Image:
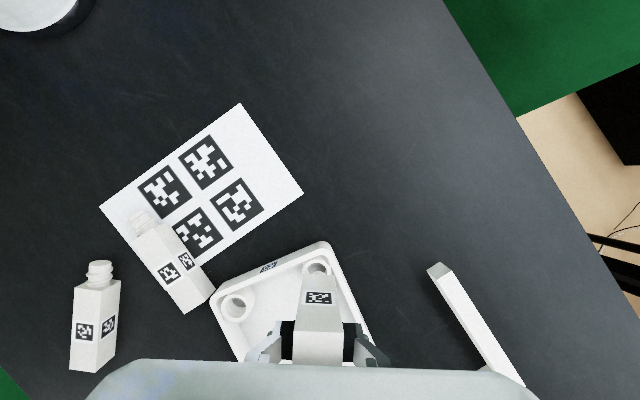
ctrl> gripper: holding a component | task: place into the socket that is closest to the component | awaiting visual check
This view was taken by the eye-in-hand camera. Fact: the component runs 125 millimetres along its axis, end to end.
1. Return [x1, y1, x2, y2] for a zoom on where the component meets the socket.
[270, 230, 370, 330]
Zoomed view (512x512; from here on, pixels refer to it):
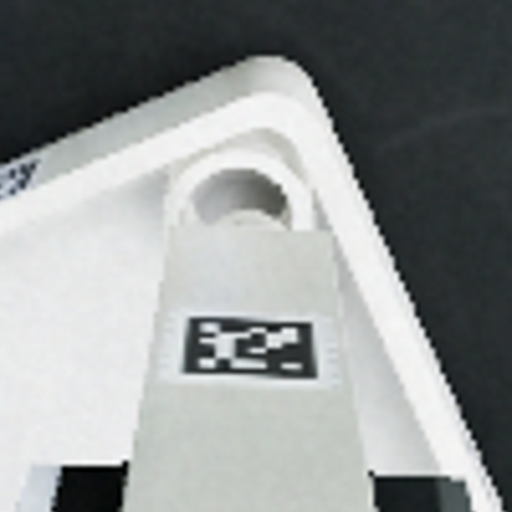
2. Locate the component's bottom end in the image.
(246,255)
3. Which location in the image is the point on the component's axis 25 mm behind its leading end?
(246,303)
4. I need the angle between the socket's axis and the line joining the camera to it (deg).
22 deg
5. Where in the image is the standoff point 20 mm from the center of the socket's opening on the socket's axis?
(236,259)
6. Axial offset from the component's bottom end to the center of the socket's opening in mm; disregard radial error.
Hard to tell from this far: about 0 to 16 mm. A closer look would settle it.
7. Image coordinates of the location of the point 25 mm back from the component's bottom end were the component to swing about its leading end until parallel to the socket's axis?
(246,308)
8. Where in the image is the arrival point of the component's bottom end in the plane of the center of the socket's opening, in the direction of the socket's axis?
(247,236)
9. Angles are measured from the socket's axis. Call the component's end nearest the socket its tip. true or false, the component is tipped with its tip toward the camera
false
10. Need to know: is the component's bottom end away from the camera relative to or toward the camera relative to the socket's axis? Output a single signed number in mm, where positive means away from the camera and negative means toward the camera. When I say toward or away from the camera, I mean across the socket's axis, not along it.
3.2
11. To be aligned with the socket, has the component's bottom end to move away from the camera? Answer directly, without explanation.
no
